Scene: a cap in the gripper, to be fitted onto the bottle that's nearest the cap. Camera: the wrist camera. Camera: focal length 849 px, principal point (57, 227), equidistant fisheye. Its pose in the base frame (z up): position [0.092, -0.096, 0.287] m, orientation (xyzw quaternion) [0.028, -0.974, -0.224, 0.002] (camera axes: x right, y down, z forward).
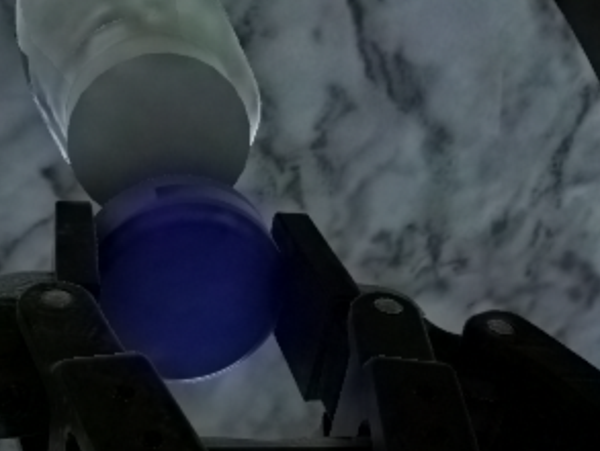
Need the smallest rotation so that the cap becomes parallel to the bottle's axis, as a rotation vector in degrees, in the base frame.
[0, 1, 0]
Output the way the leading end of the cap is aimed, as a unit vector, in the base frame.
[0.01, 0.00, -1.00]
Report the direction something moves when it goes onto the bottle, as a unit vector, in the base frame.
[0.00, 0.00, -1.00]
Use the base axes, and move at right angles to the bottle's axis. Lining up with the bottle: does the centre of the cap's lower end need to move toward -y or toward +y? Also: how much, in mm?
-y, 24.7 mm
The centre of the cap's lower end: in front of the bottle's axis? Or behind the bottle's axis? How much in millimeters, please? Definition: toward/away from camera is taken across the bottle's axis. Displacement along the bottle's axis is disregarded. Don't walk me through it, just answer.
Behind, 25.1 mm
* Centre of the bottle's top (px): (159, 141)
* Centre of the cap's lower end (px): (174, 261)
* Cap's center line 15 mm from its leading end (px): (184, 298)
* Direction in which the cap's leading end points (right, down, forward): [0.00, -0.44, 0.90]
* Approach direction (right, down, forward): [0.01, -0.44, 0.90]
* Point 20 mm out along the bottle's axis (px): (171, 181)
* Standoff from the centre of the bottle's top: 2.8 mm
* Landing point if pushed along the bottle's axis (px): (173, 255)
